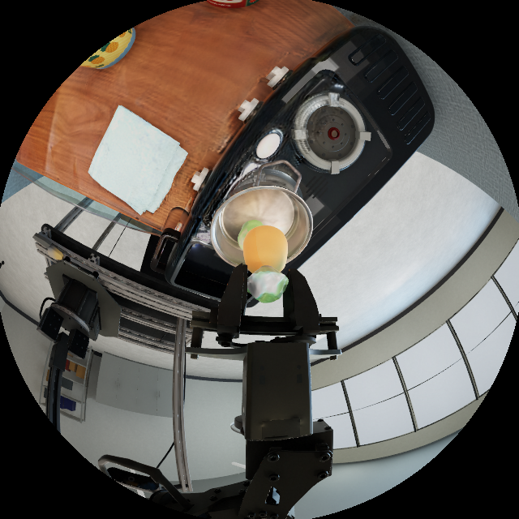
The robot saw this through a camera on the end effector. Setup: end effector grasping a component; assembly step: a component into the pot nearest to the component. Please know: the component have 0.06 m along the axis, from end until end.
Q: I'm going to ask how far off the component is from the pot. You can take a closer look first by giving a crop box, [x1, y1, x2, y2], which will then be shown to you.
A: [180, 170, 360, 350]
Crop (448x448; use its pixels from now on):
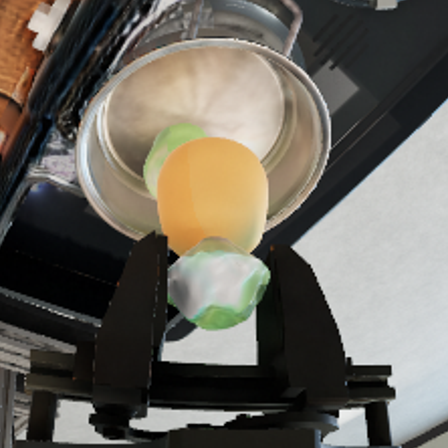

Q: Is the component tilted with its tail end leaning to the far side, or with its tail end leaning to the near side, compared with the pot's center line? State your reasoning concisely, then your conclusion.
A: Leading end at [211, 174]
50 mm back along its center line: [215, 290]
If it were straight, that would be at [238, 281]
The difference has a component of 5.2 px to the far side
At about 2.06 px/mm, that's 5.2 / 2.06 = 2.5 mm
Its tail end leans asin(2.5 / 50) = 3° that way, so its leading end points to the near side
Final answer: Far side

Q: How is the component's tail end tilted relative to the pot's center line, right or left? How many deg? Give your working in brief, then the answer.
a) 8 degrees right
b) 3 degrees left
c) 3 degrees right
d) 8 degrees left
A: Leading end at [211, 174]
50 mm back along its center line: [215, 290]
If it were straight, that would be at [238, 281]
The difference has a component of 25.2 px left
At about 3.45 px/mm, that's 25.2 / 3.45 = 7.3 mm
Its tail end leans asin(7.3 / 50) = 8° that way, so its leading end points right
Final answer: d
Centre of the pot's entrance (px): [207, 161]
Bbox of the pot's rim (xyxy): [83, 44, 325, 246]
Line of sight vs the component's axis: 43 degrees
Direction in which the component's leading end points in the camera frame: [0.00, -0.75, 0.66]
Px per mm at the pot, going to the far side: 2.1
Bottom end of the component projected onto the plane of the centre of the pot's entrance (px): [207, 159]
